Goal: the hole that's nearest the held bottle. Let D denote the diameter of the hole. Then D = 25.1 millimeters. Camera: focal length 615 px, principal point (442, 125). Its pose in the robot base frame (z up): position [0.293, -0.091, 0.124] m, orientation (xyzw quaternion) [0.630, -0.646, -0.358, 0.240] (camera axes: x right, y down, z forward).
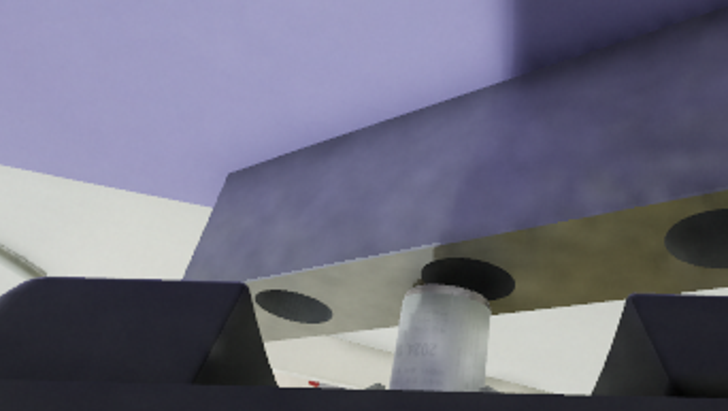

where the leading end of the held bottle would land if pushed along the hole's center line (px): (449, 291)
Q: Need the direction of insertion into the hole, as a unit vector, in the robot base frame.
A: [0.00, 0.00, -1.00]
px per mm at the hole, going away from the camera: 1.7
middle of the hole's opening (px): (467, 280)
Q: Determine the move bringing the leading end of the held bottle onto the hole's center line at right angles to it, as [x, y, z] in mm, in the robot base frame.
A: [7.5, -5.6, 0.0]
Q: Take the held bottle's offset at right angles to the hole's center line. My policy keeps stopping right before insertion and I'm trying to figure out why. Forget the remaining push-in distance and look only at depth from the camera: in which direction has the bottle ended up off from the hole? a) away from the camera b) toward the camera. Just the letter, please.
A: a
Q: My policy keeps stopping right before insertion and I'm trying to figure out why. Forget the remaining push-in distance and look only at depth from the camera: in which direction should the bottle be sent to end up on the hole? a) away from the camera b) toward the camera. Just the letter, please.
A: b
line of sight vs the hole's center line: 65 degrees
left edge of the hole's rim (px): (420, 273)
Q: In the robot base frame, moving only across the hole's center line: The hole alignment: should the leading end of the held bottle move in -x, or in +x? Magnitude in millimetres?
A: +x, 7.5 mm
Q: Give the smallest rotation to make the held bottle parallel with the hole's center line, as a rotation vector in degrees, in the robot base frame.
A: [0, 6, 0]
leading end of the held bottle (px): (448, 297)
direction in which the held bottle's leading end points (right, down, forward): [0.13, -0.83, 0.54]
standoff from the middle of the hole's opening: 1.8 mm
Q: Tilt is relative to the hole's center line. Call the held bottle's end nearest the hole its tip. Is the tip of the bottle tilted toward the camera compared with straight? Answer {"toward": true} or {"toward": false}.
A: {"toward": true}
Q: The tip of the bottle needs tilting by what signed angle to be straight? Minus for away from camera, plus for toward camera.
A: -6°
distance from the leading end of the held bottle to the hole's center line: 9.3 mm
